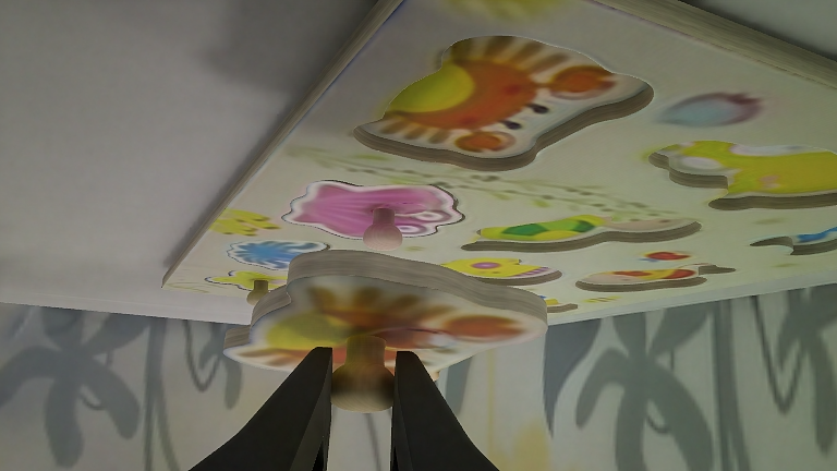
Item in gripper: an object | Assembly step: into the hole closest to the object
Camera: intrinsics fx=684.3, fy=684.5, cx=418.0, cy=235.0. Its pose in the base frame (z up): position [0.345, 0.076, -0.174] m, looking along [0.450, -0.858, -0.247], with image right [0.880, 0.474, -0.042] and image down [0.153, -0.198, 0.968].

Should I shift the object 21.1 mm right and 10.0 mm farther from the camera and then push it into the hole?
No. Swing the object's rear end 11 degrees farther from the camera, pivoting on its leading end. Then make that move, and slide it straight in.
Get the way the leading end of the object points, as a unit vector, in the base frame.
[0.09, -0.17, -0.98]
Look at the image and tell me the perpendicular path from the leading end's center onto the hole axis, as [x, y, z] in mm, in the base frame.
[23.3, 1.6, 0.0]
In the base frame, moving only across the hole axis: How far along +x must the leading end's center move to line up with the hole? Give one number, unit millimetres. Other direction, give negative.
23.3
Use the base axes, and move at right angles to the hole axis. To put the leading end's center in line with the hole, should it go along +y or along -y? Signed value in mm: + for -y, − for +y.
-1.6
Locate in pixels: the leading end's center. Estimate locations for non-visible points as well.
(374, 323)
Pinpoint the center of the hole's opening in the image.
(493, 118)
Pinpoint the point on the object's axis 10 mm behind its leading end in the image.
(370, 379)
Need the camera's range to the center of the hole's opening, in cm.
14.4 cm
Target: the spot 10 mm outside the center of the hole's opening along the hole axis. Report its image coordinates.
(492, 164)
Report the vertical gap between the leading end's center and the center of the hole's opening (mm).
44.2
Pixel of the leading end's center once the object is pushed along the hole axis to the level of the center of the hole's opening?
(388, 94)
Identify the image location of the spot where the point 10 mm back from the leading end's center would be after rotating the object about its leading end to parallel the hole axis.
(371, 381)
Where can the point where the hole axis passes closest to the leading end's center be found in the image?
(489, 334)
